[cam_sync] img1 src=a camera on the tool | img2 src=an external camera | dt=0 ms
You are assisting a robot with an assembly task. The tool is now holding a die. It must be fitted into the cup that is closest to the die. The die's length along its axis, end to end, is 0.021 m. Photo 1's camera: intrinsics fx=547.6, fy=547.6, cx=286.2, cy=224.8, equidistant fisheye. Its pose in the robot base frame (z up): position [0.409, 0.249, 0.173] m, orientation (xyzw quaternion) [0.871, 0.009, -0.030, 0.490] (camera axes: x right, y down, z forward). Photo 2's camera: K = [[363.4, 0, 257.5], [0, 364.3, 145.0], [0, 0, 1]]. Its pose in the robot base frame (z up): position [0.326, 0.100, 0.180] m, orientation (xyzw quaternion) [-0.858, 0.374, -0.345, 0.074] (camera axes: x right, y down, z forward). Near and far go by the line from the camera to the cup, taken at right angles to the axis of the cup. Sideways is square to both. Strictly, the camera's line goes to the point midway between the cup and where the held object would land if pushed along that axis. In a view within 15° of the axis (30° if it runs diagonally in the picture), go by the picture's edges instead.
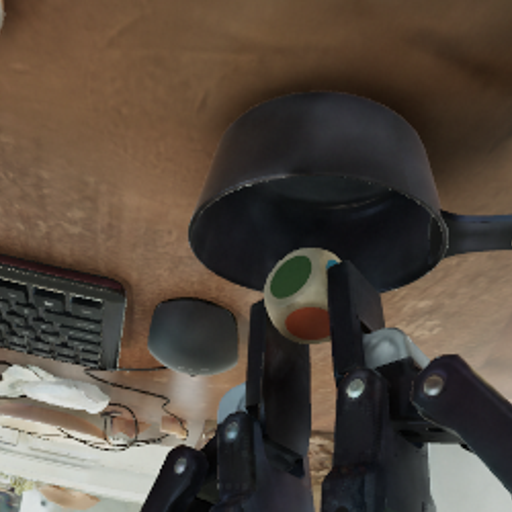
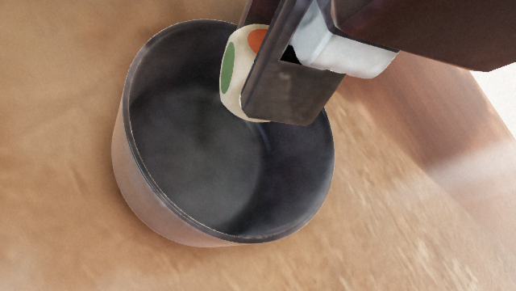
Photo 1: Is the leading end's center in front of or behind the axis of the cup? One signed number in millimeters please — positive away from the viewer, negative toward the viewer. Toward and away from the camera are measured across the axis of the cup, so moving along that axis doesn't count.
-4.1

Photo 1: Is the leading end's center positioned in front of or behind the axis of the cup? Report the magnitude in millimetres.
in front, 4.1 mm

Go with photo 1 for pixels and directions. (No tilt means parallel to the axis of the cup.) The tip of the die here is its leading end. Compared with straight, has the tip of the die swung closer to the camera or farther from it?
farther
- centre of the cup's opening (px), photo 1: (317, 248)
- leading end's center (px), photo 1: (311, 270)
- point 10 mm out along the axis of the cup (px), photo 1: (315, 275)
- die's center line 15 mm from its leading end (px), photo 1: (311, 307)
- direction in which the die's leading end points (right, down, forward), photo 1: [0.04, -0.65, 0.75]
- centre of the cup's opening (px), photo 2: (245, 119)
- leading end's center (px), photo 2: (250, 98)
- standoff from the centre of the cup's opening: 10.3 mm
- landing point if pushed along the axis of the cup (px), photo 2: (234, 113)
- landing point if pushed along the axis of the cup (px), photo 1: (312, 242)

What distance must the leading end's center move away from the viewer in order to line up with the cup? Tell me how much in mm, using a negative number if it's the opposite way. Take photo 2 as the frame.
+1.7

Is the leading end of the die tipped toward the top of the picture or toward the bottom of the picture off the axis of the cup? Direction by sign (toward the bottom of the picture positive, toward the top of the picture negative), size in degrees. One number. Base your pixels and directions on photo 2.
+18

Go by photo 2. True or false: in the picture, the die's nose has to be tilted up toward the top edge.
True
